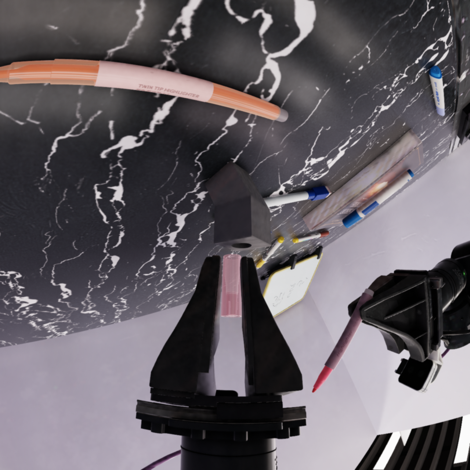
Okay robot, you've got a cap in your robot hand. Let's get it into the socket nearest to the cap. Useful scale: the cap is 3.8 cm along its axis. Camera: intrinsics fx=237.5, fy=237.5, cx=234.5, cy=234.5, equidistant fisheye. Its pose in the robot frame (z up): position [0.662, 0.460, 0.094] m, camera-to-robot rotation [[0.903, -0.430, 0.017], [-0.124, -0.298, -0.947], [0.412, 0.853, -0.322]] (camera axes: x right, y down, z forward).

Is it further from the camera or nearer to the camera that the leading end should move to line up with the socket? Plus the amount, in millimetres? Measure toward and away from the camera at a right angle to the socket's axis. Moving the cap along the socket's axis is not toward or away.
Hard to tell from this view: probably between 3.0 mm nearer and 9.0 mm further. A closer look or another angle would help.
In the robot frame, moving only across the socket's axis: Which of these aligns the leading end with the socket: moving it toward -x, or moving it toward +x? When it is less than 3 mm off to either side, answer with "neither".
+x
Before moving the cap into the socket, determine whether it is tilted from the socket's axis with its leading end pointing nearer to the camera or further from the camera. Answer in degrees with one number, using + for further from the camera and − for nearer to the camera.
7
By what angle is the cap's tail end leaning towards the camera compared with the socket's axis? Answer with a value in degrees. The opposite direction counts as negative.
7
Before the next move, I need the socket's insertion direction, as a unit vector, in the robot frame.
[0.42, 0.00, -0.91]
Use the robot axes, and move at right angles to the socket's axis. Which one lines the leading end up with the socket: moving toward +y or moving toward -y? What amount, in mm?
Unclear from this view: somewhere between 10.0 mm -y and 1.0 mm +y. I'd look again from closer, or from another side.
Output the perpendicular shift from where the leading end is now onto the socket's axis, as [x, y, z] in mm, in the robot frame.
[5.2, -2.5, 2.4]
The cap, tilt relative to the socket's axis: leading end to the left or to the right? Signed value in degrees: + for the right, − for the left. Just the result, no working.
1
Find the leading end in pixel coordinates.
[232, 256]
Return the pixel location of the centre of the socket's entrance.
[241, 245]
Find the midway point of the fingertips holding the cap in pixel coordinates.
[231, 272]
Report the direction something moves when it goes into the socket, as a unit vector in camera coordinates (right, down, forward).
[0.00, -0.95, 0.30]
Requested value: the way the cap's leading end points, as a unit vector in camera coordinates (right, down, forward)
[0.01, -0.91, 0.42]
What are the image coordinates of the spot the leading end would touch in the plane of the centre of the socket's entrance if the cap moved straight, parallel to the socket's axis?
[232, 245]
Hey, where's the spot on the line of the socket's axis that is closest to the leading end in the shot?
[241, 257]
